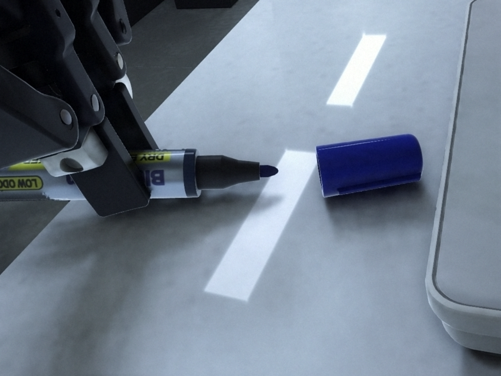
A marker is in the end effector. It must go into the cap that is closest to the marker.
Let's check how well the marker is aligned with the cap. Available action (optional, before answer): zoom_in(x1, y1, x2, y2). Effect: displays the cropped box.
zoom_in(190, 100, 360, 270)
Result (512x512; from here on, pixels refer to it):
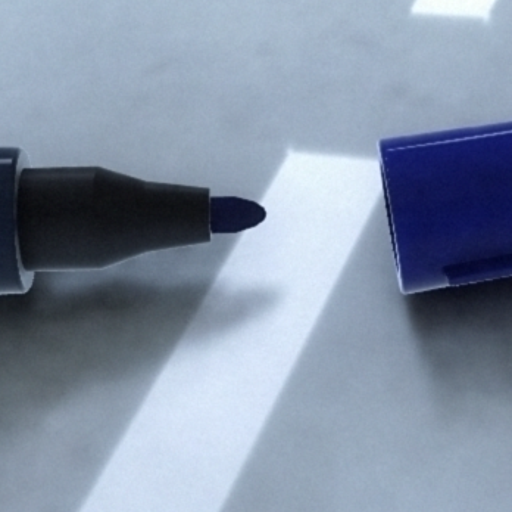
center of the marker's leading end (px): (266,213)
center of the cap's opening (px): (389,217)
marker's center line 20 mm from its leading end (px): (107,217)
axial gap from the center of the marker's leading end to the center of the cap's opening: 14.6 mm
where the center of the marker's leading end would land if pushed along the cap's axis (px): (383,194)
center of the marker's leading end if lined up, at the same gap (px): (268,236)
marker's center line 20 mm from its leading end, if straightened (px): (109,239)
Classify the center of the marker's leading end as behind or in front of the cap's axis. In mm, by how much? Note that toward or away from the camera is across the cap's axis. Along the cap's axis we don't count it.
Can't tell exactly from this view: probably between 2.0 mm behind and 22.0 mm behind. A closer look or another angle would help.
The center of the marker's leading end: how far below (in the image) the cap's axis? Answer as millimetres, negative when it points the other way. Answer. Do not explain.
-2.8
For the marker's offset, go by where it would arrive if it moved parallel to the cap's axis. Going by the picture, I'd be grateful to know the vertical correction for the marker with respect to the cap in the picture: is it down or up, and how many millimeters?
Down, 2.8 mm
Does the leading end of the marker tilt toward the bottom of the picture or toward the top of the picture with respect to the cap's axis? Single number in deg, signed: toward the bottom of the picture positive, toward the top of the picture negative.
8
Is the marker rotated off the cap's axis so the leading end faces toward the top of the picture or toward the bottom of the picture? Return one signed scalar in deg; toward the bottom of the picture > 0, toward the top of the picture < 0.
8
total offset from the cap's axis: 8.7 mm
